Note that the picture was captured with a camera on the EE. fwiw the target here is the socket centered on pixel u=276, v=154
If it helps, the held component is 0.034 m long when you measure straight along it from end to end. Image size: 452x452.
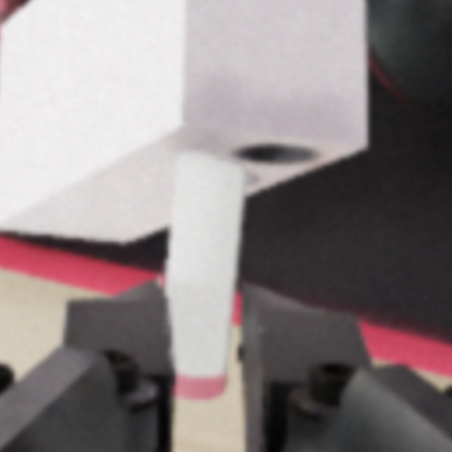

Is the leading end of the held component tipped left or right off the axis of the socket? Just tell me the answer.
right
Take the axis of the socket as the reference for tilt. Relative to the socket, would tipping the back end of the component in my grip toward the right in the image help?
Yes
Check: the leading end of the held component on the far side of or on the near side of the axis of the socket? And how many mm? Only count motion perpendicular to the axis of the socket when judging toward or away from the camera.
Unclear from this view: probably between 15.0 mm to the near side and 4.0 mm to the near side. I'd look again from closer, or from another side.
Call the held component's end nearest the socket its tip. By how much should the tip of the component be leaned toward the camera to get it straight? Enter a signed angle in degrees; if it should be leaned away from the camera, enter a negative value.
-14.8°
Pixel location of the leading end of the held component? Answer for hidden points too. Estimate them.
(213, 154)
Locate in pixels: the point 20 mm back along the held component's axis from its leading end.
(198, 295)
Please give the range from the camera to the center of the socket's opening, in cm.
23.9 cm
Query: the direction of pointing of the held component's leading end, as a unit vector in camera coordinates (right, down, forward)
[0.11, -0.99, 0.10]
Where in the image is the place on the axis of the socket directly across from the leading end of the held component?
(276, 166)
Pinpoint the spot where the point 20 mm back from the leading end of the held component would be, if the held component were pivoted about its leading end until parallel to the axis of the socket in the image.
(211, 296)
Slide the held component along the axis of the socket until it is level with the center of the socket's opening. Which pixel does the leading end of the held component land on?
(213, 142)
